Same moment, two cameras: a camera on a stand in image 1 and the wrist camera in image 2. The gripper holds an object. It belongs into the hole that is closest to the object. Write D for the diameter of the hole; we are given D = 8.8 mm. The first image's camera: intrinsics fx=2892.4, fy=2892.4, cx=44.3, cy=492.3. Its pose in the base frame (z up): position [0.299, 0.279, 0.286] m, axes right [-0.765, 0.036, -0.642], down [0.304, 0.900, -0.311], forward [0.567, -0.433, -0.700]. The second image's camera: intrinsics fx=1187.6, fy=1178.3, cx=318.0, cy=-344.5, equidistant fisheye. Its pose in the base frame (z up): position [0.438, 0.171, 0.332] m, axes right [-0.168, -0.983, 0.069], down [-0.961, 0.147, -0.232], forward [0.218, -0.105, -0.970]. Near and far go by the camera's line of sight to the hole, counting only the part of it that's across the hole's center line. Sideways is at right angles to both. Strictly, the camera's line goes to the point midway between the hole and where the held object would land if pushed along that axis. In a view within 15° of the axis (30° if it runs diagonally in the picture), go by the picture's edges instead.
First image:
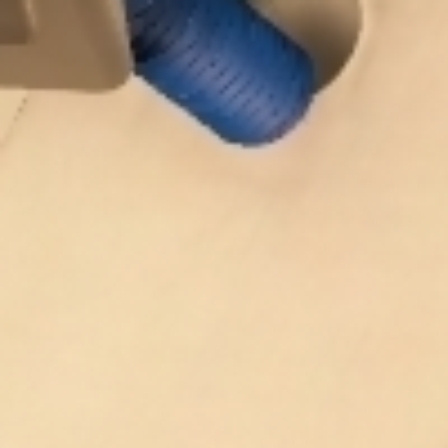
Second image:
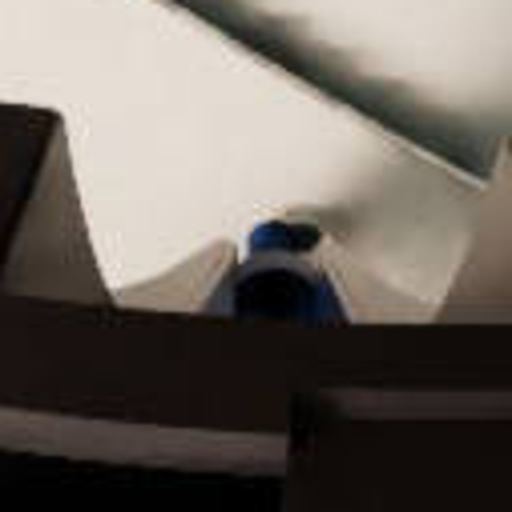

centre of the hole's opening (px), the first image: (304, 38)
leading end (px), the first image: (263, 94)
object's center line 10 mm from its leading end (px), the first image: (180, 30)
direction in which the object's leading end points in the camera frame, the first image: [0.58, 0.30, 0.75]
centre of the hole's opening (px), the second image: (301, 250)
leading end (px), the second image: (272, 242)
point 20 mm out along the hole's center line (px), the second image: (309, 286)
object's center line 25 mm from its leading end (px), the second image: (275, 302)
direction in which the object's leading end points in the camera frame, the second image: [-0.05, 0.15, 0.99]
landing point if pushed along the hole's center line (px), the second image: (272, 239)
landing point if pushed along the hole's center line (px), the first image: (277, 104)

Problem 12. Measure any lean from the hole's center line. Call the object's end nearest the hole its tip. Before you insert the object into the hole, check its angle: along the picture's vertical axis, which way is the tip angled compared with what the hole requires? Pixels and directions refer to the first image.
Down

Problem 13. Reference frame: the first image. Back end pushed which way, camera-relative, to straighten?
Away from the camera.

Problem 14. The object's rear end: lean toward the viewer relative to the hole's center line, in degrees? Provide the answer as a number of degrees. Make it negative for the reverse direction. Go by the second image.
-4.4

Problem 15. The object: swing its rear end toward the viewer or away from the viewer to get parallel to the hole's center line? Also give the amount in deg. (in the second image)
toward, 4.4 degrees

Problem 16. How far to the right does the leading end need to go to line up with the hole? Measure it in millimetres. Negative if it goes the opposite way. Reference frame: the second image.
4.1

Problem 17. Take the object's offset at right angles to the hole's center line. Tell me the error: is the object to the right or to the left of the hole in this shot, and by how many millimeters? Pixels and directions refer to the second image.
To the left, 4.1 millimeters
